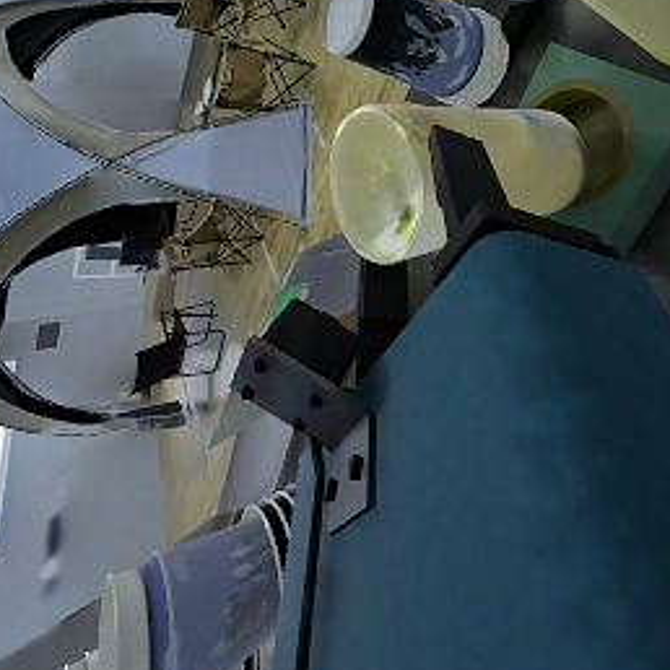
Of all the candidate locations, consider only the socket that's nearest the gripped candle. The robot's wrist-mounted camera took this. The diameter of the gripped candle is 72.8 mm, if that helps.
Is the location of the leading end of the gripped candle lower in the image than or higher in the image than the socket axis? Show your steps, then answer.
Leading end at x=538, y=162, socket at x=566, y=142
Gap along the axis ≈ 8.2 mm
Pushed straight in, it lands at x=544, y=163
Its miss has a component of 24.5 px toward the bottom of the picture
Scale that way ≈ 1.42 px/mm
Offset = 24.5 / 1.42 = 17.3 mm
So: Lower
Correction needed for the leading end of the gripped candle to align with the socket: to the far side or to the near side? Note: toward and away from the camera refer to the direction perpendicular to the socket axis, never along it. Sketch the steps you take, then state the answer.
Leading end at x=538, y=162, socket at x=566, y=142
Gap along the axis ≈ 8.2 mm
Pushed straight in, it lands at x=544, y=163
Its miss has a component of 17.6 px to the far side
Scale that way ≈ 1.29 px/mm
Offset = 17.6 / 1.29 = 13.6 mm
So: Near side
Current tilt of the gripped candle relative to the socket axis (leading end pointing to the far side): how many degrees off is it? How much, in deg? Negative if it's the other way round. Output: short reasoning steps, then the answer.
Leading end at x=538, y=162
50 mm back along its center line: x=495, y=167
If it were straight, that would be at x=495, y=155
The difference has a component of 2.5 px to the near side
At about 1.3 px/mm, that's 2.5 / 1.3 = 1.9 mm
Its tail end leans asin(1.9 / 50) = 2° that way, so its leading end points to the far side
So: 2
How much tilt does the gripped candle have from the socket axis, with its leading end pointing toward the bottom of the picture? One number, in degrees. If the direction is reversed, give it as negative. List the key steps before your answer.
Leading end at x=538, y=162
50 mm back along its center line: x=495, y=167
If it were straight, that would be at x=495, y=155
The difference has a component of 11.7 px toward the bottom of the picture
At about 1.61 px/mm, that's 11.7 / 1.61 = 7.3 mm
Its tail end leans asin(7.3 / 50) = 8° that way, so its leading end points toward the top of the picture
So: -8
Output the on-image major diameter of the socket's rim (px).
109 px
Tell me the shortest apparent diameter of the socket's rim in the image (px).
99 px
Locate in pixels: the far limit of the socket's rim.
x=522, y=135
